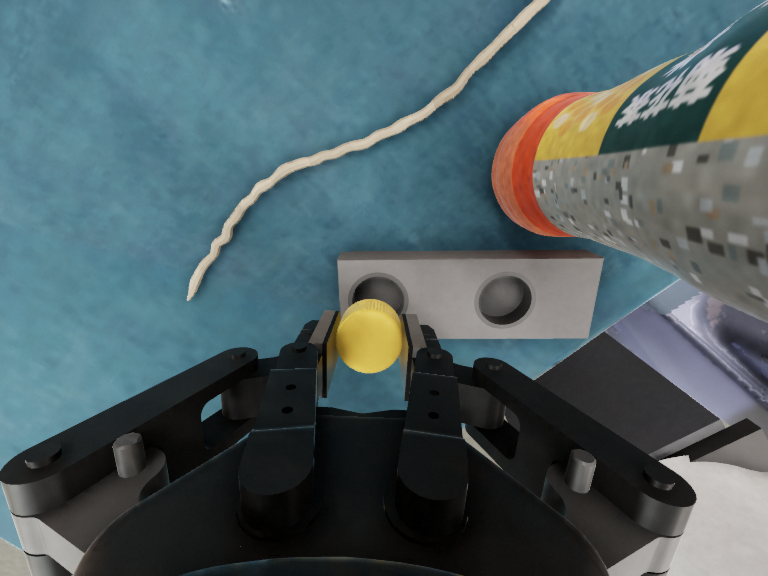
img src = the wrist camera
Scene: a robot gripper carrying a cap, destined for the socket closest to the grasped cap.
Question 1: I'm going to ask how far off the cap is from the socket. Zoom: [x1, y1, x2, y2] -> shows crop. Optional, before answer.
[320, 240, 460, 380]
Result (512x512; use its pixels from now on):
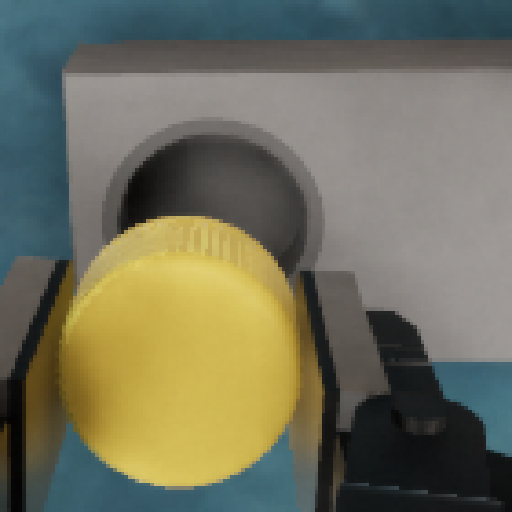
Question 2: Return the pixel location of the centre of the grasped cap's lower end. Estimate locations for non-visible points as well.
(184, 326)
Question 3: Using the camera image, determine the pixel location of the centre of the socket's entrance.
(213, 225)
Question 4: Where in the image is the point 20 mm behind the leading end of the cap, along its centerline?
(179, 373)
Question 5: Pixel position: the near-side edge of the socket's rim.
(223, 134)
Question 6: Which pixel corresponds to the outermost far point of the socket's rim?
(203, 311)
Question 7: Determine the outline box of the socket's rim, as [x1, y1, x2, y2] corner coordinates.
[118, 134, 308, 311]
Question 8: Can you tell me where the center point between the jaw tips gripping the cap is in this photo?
(181, 357)
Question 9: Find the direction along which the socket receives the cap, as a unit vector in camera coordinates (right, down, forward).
[0.02, -0.32, 0.95]
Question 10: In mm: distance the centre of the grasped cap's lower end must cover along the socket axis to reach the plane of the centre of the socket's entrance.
38 mm
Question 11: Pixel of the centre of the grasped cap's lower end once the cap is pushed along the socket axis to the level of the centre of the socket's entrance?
(197, 222)
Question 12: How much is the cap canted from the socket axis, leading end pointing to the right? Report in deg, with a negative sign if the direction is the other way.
0
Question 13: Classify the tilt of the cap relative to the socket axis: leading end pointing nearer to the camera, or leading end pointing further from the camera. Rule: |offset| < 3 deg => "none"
Further
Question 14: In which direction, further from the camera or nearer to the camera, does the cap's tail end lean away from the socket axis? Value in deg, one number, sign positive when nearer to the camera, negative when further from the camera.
10
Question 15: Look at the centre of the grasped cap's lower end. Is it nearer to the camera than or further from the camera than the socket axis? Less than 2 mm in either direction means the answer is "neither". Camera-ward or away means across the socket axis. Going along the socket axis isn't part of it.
neither
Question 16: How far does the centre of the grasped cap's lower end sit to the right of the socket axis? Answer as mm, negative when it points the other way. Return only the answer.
-2
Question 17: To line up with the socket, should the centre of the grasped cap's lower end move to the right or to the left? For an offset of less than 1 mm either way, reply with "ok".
Right
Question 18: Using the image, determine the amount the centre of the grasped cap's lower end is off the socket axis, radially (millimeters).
2 mm
